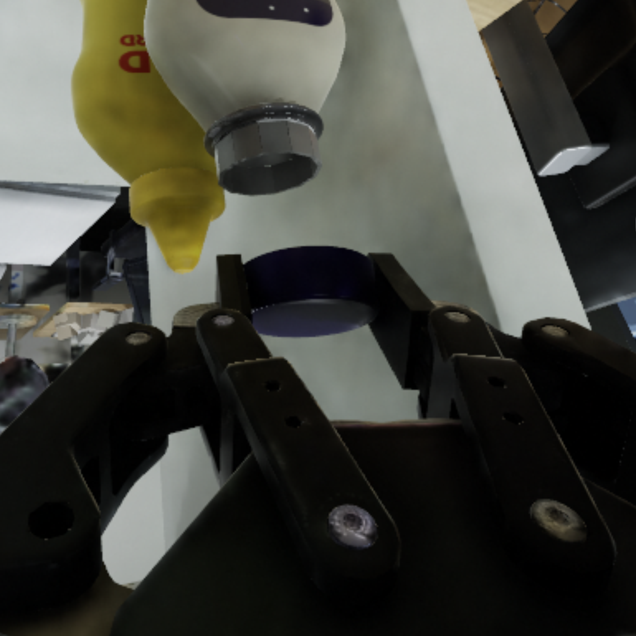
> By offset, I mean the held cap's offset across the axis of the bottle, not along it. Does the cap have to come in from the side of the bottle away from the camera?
No

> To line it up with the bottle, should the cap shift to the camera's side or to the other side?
the other side

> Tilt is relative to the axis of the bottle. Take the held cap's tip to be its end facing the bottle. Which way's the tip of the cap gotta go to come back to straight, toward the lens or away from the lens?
Toward

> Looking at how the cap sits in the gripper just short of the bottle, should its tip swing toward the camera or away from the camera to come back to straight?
Its tip should swing 7° toward the camera.

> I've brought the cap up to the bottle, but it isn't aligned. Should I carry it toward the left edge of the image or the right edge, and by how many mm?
The left edge, 5.3 mm

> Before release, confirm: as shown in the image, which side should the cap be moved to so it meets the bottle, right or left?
Left

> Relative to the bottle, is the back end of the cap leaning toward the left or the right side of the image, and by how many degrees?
Toward the left side, 4 degrees
